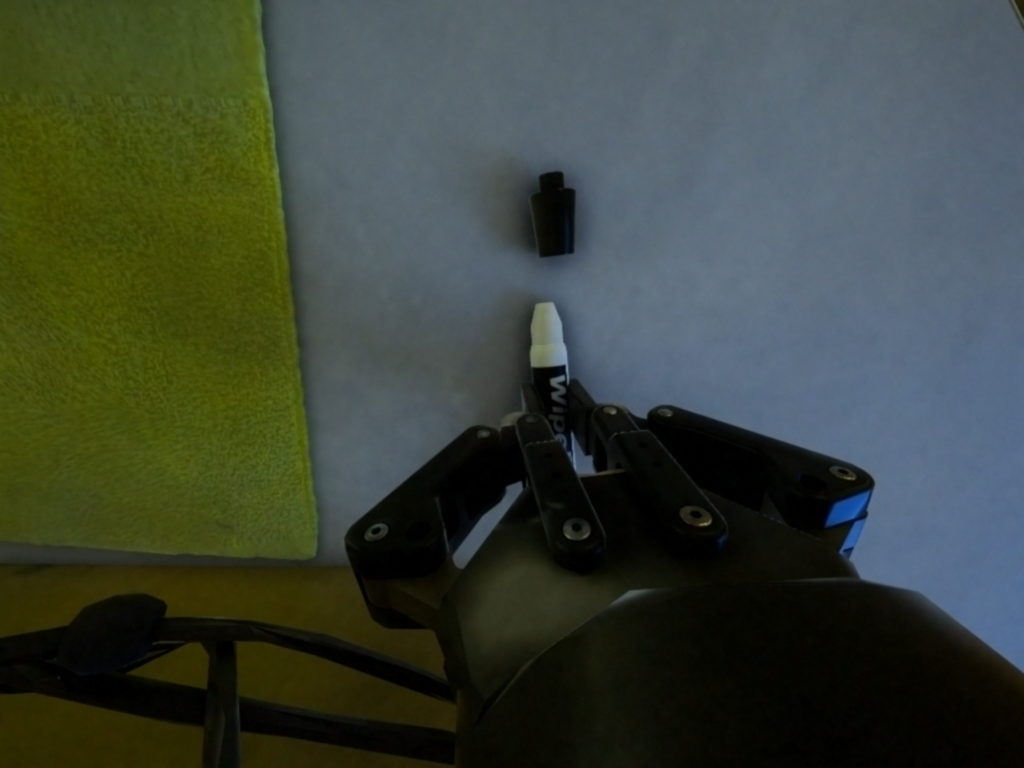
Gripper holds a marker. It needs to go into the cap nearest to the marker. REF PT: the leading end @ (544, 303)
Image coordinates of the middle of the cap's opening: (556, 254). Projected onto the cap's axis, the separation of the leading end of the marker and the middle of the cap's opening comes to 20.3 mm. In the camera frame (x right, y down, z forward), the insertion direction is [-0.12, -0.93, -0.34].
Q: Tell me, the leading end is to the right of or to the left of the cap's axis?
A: Left

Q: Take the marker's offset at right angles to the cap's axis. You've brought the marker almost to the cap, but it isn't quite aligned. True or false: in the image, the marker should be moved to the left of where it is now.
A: False

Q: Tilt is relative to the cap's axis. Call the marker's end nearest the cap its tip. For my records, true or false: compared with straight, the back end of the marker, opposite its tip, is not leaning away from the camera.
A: True

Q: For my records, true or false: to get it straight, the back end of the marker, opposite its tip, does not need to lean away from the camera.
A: False

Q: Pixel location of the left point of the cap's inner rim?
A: (539, 257)

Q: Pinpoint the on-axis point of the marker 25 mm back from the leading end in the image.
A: (548, 357)

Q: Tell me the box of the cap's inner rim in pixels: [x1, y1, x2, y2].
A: [539, 252, 573, 257]

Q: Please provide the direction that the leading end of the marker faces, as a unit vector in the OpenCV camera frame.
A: [-0.09, -0.99, -0.14]

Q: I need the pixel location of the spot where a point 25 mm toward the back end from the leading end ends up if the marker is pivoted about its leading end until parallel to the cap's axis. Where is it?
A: (548, 355)

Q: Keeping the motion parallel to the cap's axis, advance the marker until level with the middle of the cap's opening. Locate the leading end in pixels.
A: (540, 256)
